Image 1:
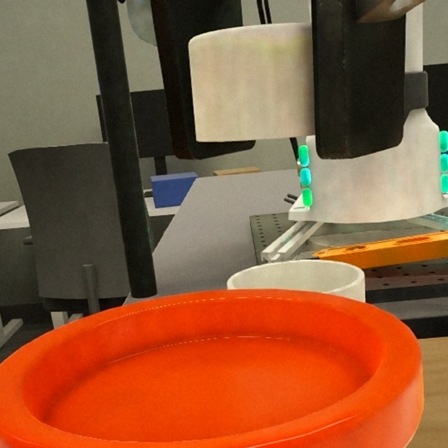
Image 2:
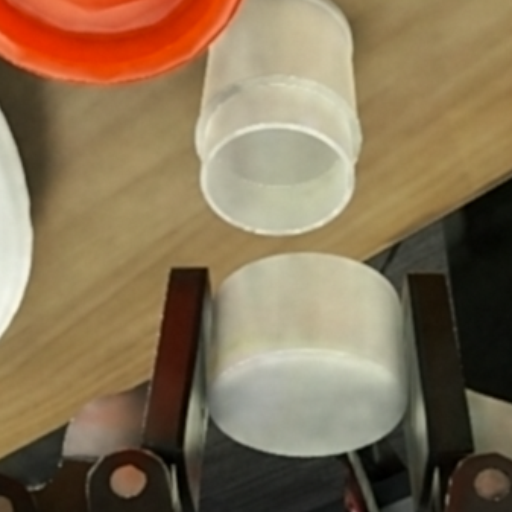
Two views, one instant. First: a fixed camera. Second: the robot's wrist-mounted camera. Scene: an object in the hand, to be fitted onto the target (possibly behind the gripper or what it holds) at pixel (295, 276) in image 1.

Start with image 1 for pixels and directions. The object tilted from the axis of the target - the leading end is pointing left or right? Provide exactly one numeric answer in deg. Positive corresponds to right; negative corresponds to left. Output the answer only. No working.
-1
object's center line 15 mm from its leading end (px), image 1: [270, 59]
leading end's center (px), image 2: [305, 313]
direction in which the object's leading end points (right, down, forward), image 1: [0.07, 0.95, 0.31]
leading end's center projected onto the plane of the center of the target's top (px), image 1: [283, 269]
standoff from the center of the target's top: 29.2 mm
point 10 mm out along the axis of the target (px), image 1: [292, 230]

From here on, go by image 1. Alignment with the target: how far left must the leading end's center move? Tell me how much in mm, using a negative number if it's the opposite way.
-2.5

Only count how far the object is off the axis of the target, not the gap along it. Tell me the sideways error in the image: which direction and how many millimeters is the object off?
Left, 2.5 mm
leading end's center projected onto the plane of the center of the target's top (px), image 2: [305, 195]
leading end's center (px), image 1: [274, 136]

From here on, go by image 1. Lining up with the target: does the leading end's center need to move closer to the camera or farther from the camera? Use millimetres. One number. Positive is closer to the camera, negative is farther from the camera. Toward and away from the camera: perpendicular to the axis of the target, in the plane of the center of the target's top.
5.9

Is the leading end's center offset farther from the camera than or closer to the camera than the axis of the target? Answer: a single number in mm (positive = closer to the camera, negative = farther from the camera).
-5.9
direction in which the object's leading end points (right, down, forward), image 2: [-0.03, -0.70, 0.71]
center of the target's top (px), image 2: [276, 183]
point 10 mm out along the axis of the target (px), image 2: [275, 220]

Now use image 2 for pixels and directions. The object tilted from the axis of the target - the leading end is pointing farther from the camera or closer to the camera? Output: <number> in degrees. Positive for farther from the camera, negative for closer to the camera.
-1

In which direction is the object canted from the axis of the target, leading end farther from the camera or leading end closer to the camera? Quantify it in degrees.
1° closer
